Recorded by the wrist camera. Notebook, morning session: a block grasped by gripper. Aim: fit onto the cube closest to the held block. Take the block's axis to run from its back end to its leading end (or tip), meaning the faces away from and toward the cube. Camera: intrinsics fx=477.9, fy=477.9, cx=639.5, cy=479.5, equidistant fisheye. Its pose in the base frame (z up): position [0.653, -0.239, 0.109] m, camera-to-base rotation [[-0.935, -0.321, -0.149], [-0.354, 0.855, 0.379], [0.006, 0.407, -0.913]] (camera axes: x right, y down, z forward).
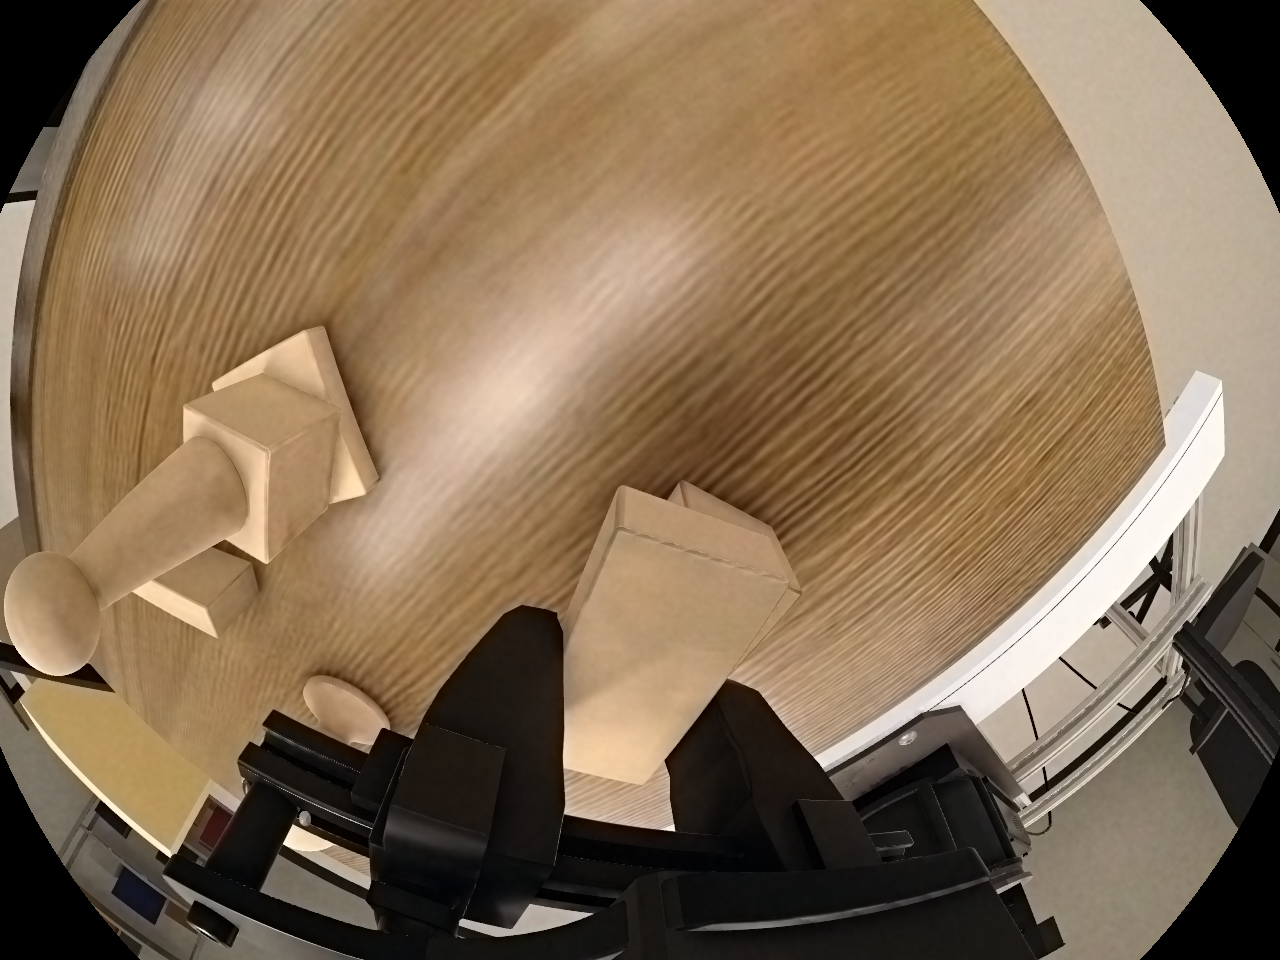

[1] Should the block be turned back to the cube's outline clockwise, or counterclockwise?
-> clockwise
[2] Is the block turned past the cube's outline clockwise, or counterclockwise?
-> counterclockwise
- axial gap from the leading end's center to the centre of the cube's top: 10.4 mm
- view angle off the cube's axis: 42°
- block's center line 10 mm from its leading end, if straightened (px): [633, 676]
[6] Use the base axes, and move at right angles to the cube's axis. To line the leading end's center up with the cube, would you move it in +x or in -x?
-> -x
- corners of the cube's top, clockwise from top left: [696, 540], [807, 592], [728, 680], [622, 641]
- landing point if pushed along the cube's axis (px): [633, 606]
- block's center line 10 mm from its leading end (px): [633, 675]
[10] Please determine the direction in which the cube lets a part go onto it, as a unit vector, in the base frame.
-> [0.00, 0.00, -1.00]
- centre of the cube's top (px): [714, 619]
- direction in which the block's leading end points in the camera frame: [-0.02, -0.40, 0.92]
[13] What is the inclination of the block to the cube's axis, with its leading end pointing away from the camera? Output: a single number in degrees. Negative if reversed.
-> +1
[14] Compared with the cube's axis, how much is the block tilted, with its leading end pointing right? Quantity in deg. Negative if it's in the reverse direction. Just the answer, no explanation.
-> -1
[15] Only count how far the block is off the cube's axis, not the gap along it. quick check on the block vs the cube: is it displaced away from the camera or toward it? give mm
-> toward the camera, 6.3 mm
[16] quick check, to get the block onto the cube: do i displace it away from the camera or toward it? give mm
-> away from the camera, 6.3 mm
